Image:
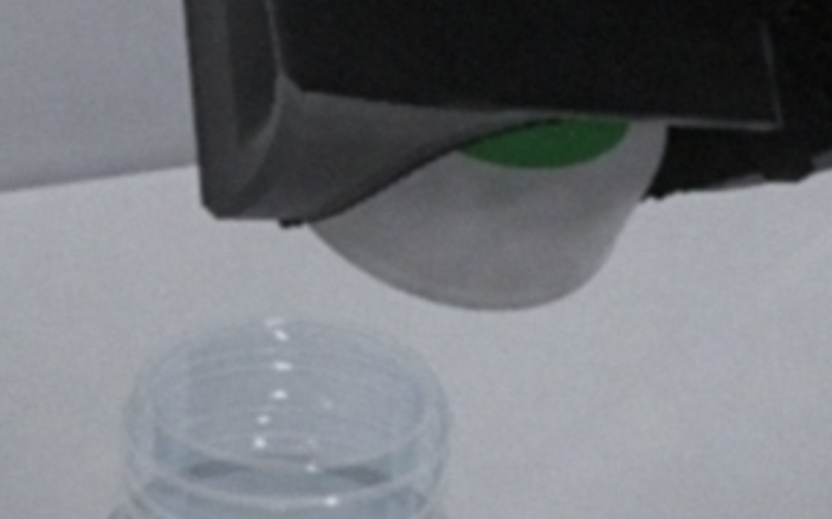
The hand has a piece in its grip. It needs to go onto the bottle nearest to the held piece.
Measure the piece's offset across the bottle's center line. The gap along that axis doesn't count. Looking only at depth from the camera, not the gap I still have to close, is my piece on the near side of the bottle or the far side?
It's on the far side.

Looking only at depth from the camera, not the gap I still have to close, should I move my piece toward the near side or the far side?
Toward the near side.

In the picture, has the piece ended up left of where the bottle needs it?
No

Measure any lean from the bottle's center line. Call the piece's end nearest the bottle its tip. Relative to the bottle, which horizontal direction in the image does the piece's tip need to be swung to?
Right

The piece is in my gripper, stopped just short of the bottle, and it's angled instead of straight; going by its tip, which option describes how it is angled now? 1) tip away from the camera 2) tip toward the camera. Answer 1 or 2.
1

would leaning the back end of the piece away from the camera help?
yes

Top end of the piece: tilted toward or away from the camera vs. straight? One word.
toward
